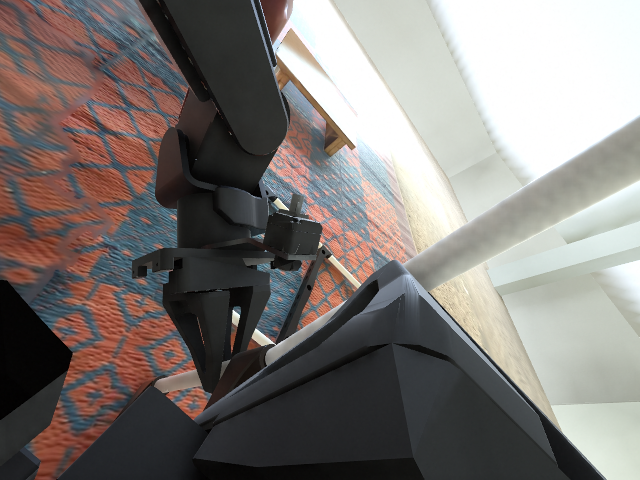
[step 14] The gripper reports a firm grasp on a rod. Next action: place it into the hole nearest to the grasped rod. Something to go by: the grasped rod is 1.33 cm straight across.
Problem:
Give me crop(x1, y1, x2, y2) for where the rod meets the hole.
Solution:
crop(210, 300, 310, 400)
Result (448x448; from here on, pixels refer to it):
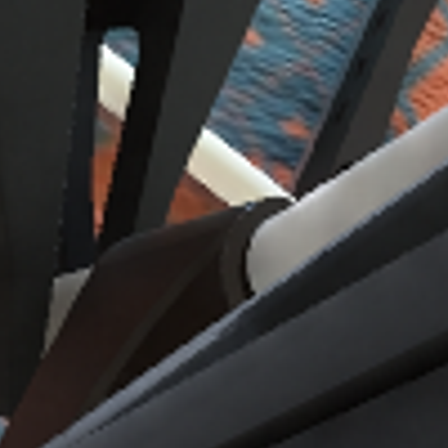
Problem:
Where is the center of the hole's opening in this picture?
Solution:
[279, 269]
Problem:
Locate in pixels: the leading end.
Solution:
[290, 265]
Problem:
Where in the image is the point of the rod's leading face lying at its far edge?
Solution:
[330, 254]
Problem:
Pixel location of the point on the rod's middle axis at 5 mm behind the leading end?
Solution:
[309, 254]
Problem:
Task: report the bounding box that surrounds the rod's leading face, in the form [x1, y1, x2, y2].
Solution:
[247, 215, 332, 317]
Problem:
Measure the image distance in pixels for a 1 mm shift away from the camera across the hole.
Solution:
5.8
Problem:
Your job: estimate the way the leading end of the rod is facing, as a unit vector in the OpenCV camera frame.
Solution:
[-0.61, 0.56, 0.56]
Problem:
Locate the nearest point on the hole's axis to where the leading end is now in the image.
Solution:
[291, 266]
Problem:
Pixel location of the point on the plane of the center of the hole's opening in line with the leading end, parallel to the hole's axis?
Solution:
[278, 268]
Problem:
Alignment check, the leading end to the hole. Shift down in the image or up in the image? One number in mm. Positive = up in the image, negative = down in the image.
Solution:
-0.2
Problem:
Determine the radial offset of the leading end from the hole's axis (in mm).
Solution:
0.2 mm
